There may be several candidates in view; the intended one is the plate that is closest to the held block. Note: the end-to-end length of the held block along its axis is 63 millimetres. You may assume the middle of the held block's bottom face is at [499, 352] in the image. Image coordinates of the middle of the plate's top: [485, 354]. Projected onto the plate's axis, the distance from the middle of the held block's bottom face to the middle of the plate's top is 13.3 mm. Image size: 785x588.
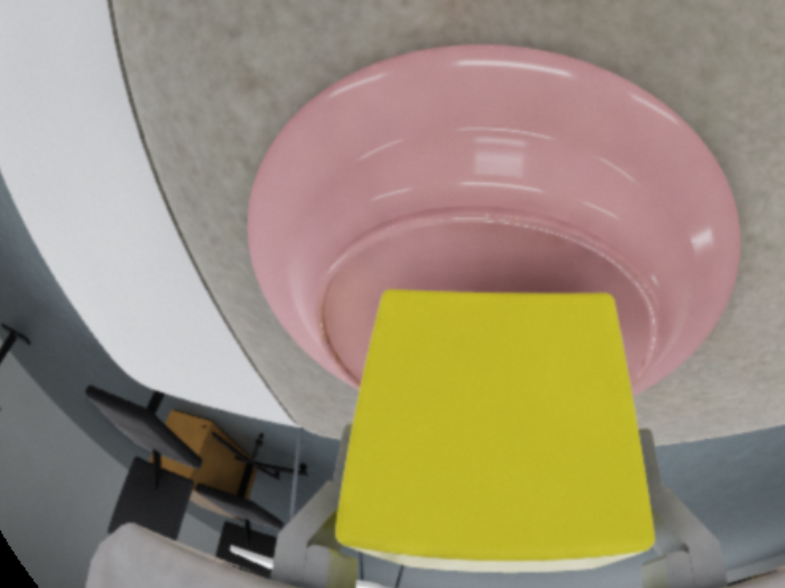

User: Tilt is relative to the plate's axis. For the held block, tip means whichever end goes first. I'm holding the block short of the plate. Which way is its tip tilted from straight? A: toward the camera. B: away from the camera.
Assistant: A

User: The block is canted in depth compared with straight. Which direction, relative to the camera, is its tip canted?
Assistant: Toward the camera

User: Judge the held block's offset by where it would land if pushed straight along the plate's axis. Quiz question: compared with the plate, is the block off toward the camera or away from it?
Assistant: Toward it

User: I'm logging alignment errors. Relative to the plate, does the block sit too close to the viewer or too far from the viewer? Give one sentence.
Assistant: It sits too close to the viewer.

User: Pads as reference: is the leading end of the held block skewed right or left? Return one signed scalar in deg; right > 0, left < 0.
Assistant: 0
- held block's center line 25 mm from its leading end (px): [497, 428]
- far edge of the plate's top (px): [483, 428]
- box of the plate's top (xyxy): [322, 221, 652, 428]
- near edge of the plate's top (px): [490, 220]
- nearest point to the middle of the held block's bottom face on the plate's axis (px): [483, 386]
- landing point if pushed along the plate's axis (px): [500, 319]
